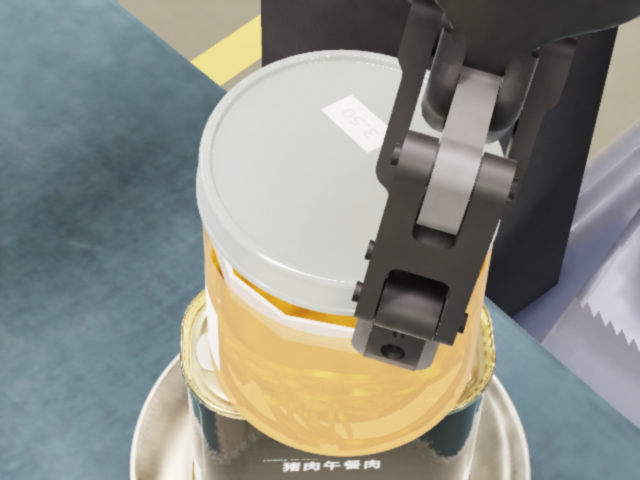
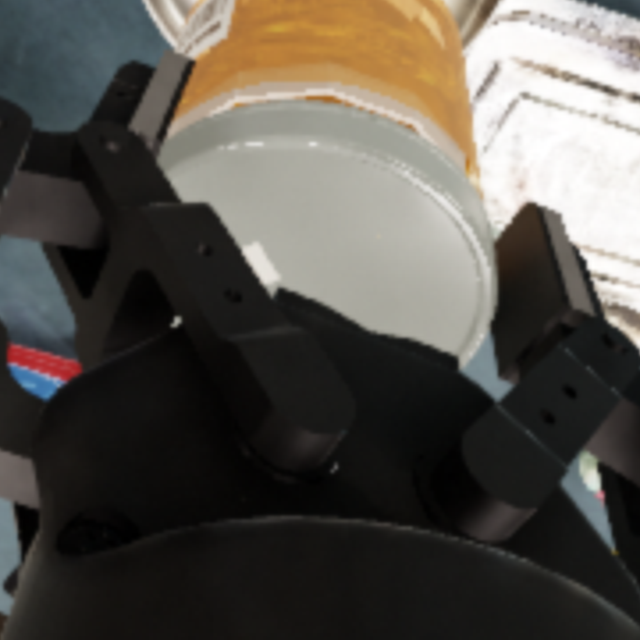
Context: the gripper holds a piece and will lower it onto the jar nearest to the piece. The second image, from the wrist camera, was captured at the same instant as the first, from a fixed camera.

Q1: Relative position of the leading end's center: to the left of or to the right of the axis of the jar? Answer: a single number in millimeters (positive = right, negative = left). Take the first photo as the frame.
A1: -0.2
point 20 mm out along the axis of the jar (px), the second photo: (299, 285)
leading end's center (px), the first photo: (349, 190)
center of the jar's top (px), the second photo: (304, 224)
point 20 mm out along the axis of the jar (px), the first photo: (350, 173)
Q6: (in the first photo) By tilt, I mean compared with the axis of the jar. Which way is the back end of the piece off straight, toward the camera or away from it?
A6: Away from the camera, by 2°.
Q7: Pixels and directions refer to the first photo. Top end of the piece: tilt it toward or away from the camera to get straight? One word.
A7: toward
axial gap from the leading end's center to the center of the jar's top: 11.8 mm
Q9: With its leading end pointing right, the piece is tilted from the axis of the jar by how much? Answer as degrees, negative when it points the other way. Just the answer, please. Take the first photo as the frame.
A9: -3
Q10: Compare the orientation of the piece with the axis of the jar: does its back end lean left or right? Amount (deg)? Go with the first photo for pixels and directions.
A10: right, 3 degrees
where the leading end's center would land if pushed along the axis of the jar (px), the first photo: (347, 216)
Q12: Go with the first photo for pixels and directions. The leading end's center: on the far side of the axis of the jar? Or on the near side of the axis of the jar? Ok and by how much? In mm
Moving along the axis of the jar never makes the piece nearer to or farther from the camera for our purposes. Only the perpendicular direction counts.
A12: far side, 0.3 mm
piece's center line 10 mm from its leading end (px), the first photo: (352, 167)
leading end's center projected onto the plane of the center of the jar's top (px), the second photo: (303, 224)
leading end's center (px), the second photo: (300, 259)
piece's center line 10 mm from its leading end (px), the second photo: (297, 290)
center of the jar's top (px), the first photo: (348, 217)
